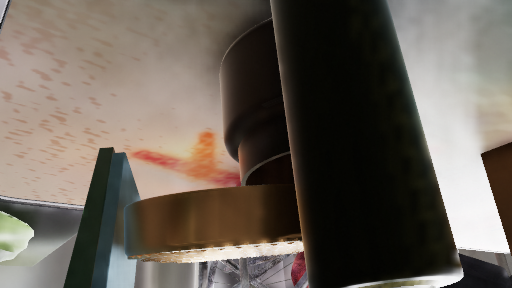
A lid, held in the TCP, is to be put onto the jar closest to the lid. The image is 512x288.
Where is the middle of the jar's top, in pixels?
(323, 178)
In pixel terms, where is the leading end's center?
(234, 201)
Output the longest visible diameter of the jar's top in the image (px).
169
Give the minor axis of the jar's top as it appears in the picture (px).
58
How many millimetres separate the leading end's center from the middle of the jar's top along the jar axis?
6.8 mm
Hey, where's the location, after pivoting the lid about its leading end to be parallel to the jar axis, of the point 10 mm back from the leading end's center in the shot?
(237, 240)
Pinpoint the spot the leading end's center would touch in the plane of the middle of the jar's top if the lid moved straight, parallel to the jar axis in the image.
(232, 177)
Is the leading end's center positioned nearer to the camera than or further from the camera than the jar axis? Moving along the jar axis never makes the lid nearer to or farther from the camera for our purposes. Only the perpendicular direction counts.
Nearer
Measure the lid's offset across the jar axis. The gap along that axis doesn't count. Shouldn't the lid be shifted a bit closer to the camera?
No
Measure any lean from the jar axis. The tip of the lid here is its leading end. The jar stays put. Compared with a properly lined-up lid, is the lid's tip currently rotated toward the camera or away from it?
The tip is rotated 12° toward the camera.
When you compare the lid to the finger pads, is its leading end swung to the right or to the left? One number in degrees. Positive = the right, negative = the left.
0
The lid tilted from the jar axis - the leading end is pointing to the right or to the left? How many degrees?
1° right
